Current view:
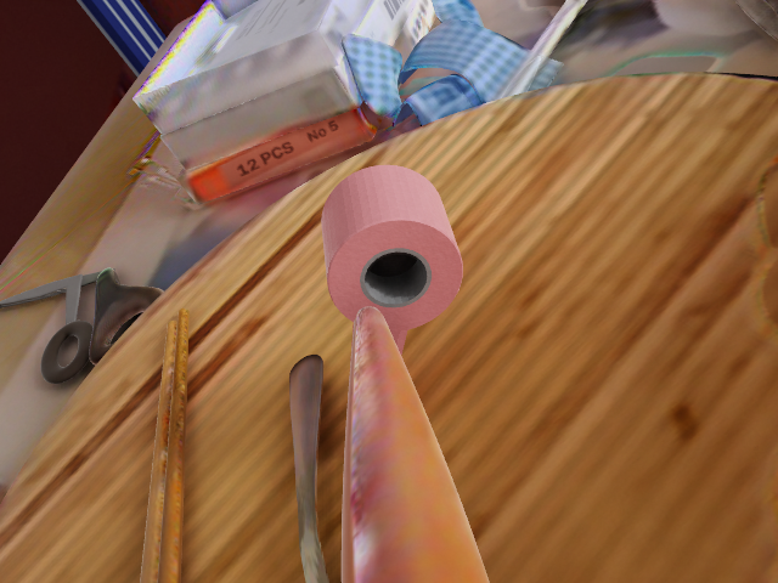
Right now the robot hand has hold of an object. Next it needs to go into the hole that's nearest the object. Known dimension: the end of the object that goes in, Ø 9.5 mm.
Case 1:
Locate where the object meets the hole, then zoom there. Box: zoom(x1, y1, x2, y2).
zoom(250, 210, 460, 420)
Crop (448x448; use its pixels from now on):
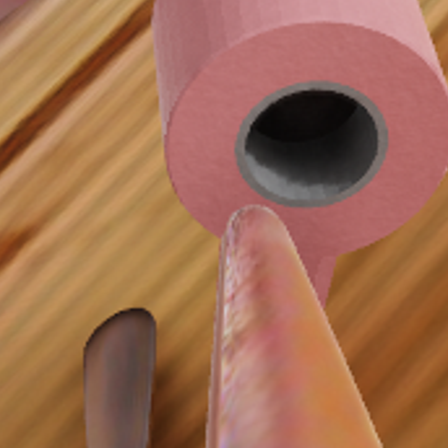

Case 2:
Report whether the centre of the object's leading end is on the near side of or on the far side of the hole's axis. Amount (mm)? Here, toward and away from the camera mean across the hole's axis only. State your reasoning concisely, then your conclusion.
Leading end at (251, 218), hole at (311, 146)
Gap along the axis ≈ 10.2 mm
Pushed straight in, it lands at (243, 166)
Its miss has a component of 6.6 px to the far side
Scale that way ≈ 7.1 px/mm
Offset = 6.6 / 7.1 = 0.9 mm
Answer: Far side, 0.9 mm

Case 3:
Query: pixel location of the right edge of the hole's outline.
(378, 133)

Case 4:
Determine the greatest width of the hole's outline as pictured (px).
135 px

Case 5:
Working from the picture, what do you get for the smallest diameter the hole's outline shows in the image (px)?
109 px

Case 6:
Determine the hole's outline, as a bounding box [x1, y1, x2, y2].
[244, 89, 378, 200]

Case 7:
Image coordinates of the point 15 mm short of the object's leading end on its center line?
(265, 303)

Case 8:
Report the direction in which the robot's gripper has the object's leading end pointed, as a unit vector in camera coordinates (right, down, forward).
[-0.12, -0.57, 0.82]

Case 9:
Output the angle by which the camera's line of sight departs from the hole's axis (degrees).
35°

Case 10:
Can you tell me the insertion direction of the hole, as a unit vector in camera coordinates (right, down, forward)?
[-0.12, -0.57, 0.81]

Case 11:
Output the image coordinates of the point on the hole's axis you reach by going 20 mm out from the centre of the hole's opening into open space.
(335, 252)

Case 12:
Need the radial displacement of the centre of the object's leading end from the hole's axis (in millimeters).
8.2 mm
